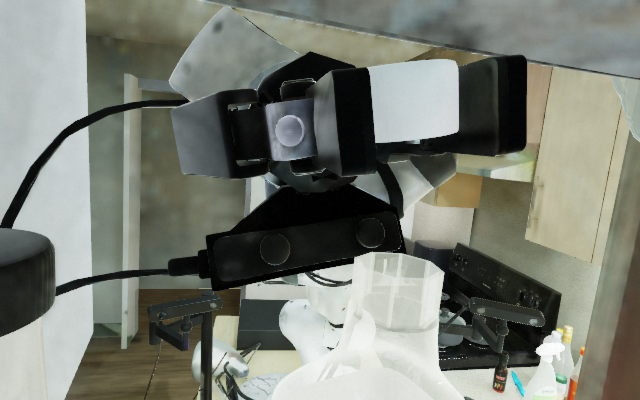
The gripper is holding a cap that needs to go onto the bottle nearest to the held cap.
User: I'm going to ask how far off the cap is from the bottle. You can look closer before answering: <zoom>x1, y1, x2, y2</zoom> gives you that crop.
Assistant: <zoom>220, 70, 550, 400</zoom>
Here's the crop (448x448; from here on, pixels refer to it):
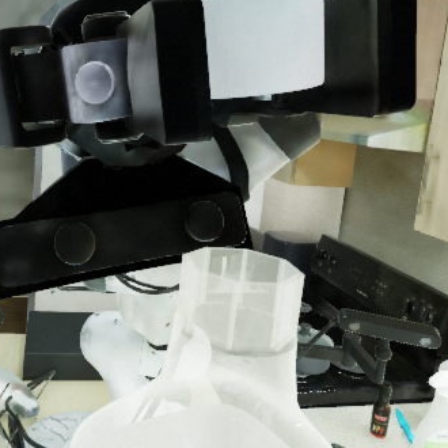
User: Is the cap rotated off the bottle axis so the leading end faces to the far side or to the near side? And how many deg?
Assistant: 8° to the far side
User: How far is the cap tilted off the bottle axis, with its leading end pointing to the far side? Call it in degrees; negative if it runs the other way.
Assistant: +8
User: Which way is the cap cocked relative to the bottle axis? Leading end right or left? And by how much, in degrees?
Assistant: 9° right
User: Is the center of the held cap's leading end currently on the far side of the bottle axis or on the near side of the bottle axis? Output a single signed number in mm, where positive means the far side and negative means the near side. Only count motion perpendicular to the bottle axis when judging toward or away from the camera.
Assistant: -3
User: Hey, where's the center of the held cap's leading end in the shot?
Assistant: [241, 88]
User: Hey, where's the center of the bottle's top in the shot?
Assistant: [241, 264]
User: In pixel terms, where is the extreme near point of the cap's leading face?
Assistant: [240, 97]
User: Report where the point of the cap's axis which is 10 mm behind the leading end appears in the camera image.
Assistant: [238, 35]
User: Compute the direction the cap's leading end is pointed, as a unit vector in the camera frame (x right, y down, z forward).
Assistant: [0.11, 0.96, 0.24]
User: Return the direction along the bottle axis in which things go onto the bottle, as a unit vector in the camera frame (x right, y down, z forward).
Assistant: [-0.08, 0.98, 0.15]
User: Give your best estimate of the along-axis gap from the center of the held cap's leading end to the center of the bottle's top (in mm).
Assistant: 36
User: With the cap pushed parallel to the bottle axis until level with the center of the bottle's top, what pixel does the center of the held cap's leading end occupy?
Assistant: [221, 265]
